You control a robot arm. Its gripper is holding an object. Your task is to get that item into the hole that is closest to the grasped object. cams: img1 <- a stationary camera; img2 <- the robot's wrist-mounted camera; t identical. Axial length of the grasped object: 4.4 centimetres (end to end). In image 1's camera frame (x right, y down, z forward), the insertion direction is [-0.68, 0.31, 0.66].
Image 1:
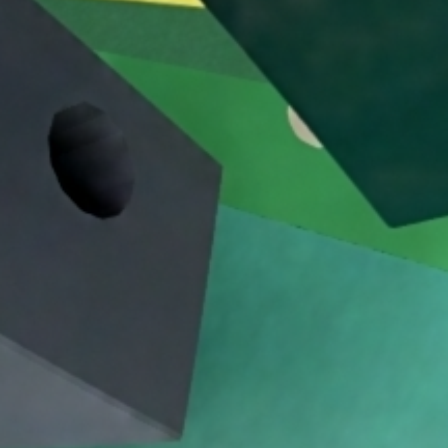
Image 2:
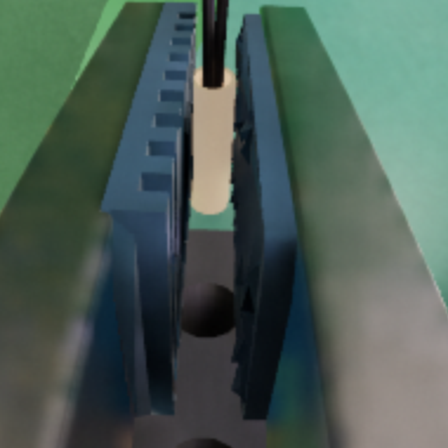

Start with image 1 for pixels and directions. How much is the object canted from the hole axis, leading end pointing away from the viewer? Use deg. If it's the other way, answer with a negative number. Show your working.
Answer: If it were straight, the object would be seen about 64° from end-on
It's seen about 61° from end-on
Its rear end leans 64 - 61 = 3° toward the viewer, so its leading end points away from the viewer
=> 3
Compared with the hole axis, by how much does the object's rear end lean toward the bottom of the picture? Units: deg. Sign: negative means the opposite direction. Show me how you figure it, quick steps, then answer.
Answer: Leading end at (301, 120)
10 mm back along its center line: (401, 77)
If it were straight, that would be at (406, 82)
The difference has a component of 6.8 px toward the top of the picture
At about 12.8 px/mm, that's 6.8 / 12.8 = 0.5 mm
Its rear end leans asin(0.5 / 10) = 3° that way, so its leading end points toward the bottom of the picture
=> -3
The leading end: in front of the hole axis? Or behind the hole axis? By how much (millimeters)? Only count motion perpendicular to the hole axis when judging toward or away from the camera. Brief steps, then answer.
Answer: Image 1: leading end at (301, 120), hole at (93, 159)
Image 2: leading end at (209, 205), hole at (206, 309)
Let g be the gap along the axis, d the offset away from image 1's camera, and s the offset downward in image 1
s ≈ 3.1 mm
In image 1 it looks 17.5 mm out along the axis: 0.77 g + 0.64 d - 0.02 s = 17.5
In image 2 it looks 0.0 mm across the axis (right is positive): -0.7 d + 0.71 s = 0.0
Solving: g = 20.2 mm, d = 3.1 mm
=> 3.1 mm behind
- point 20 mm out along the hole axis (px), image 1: (271, 91)
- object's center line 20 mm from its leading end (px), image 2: (212, 97)
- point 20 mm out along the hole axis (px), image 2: (208, 226)
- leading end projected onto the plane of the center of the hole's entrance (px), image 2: (207, 289)
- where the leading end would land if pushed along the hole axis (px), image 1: (123, 182)
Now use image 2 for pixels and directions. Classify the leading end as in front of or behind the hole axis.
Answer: behind
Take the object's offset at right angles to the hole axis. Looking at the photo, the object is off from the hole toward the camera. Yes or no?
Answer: No
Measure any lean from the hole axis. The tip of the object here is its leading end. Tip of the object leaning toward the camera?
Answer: No
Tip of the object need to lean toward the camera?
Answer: Yes
